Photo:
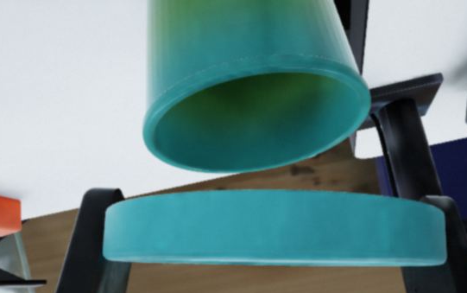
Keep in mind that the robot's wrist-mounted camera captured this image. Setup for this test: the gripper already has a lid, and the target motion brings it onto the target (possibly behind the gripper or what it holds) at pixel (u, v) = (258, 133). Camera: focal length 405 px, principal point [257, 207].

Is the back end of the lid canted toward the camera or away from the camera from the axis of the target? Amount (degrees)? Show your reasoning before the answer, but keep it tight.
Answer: Leading end at [272, 219]
10 mm back along its center line: [271, 263]
If it were straight, that would be at [279, 262]
The difference has a component of 0.4 px away from the camera
At about 0.49 px/mm, that's 0.4 / 0.49 = 0.8 mm
Its back end leans asin(0.8 / 10) = 5° that way, so its leading end points toward the camera
Answer: Away, 5 degrees
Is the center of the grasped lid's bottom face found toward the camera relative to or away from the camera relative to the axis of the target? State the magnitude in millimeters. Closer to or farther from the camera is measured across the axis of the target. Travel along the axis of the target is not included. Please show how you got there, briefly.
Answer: Leading end at [272, 219], target at [258, 133]
Gap along the axis ≈ 30.8 mm
Pushed straight on, it lands at [252, 100]
Its miss has a component of 33.6 px toward the camera
Scale that way ≈ 1.68 px/mm
Offset = 33.6 / 1.68 = 20.0 mm
Answer: Toward, 20.0 mm
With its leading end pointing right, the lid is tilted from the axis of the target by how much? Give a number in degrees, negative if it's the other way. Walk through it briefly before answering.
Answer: Leading end at [272, 219]
10 mm back along its center line: [271, 263]
If it were straight, that would be at [279, 262]
The difference has a component of 7.8 px left
At about 4.43 px/mm, that's 7.8 / 4.43 = 1.8 mm
Its back end leans asin(1.8 / 10) = 10° that way, so its leading end points right
Answer: +10
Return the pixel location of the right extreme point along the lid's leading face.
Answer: [432, 220]
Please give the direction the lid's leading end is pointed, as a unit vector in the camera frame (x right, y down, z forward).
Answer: [0.02, -0.99, 0.15]
